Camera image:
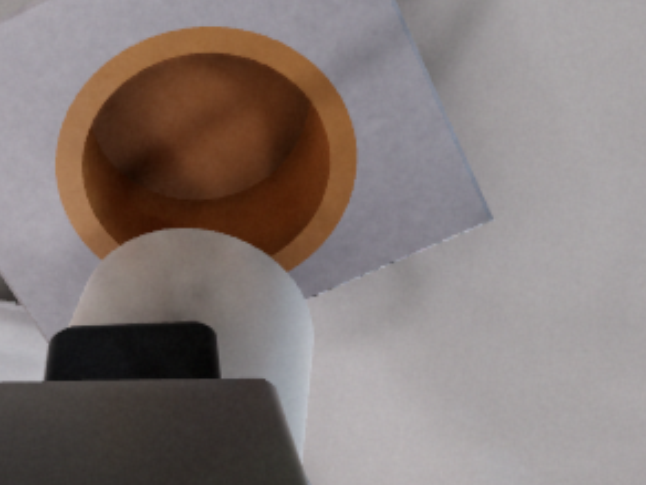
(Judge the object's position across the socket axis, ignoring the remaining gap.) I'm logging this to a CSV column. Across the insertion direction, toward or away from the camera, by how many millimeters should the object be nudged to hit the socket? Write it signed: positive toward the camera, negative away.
18.6
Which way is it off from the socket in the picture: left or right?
Left
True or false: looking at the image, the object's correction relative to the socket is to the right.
True
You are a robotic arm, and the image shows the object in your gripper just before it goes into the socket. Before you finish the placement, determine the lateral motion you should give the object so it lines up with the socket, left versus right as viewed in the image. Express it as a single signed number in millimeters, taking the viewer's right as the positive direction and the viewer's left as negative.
+4.2 mm
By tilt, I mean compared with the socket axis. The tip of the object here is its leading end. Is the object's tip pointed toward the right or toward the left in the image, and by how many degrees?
Toward the right, 11°
